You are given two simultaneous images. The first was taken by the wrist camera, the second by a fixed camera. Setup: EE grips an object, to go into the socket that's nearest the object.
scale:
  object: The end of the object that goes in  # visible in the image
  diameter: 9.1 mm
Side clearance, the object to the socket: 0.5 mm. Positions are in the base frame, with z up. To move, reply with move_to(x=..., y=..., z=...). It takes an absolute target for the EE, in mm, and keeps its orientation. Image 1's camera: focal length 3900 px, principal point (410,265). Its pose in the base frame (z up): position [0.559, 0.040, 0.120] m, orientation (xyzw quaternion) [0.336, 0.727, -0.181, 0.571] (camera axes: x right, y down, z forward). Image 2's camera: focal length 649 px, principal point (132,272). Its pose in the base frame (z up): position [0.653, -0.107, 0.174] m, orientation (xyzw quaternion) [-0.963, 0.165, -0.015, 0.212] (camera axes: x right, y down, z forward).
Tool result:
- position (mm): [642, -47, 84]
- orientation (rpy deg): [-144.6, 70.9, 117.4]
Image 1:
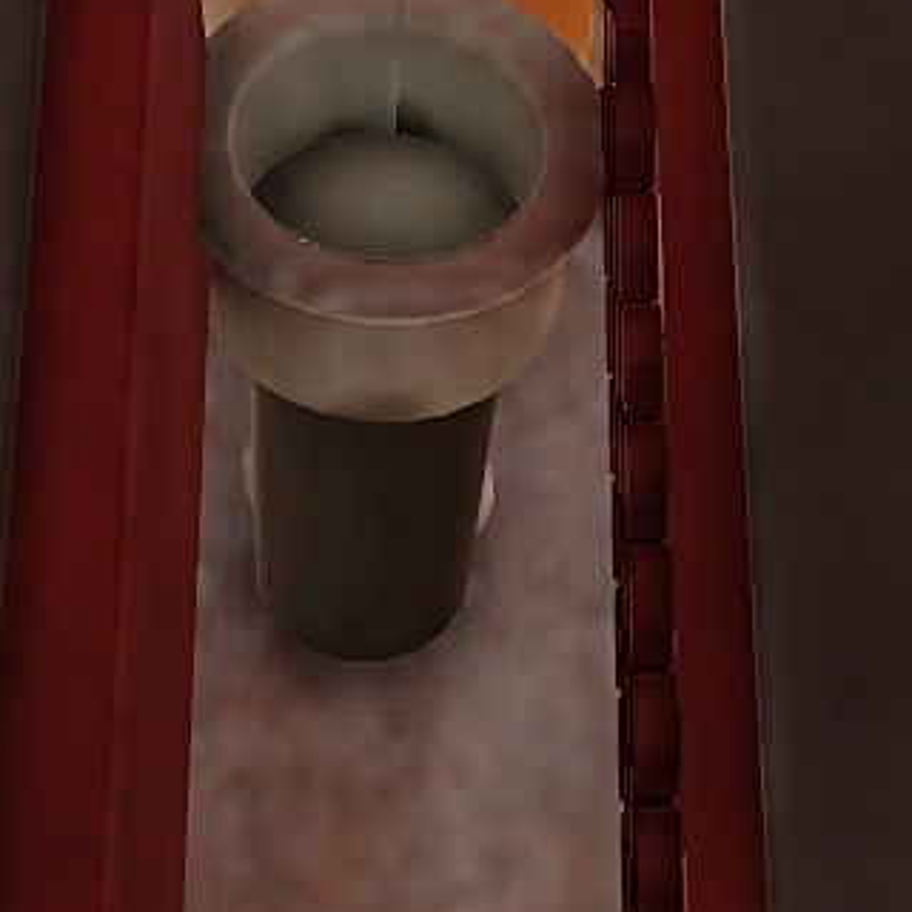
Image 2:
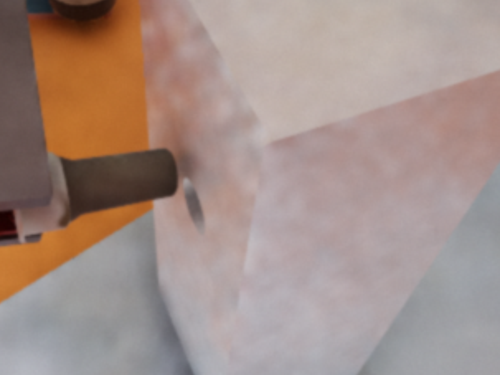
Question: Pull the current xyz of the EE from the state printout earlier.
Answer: [642, -47, 84]

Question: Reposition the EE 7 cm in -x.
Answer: move_to(x=572, y=-47, z=84)
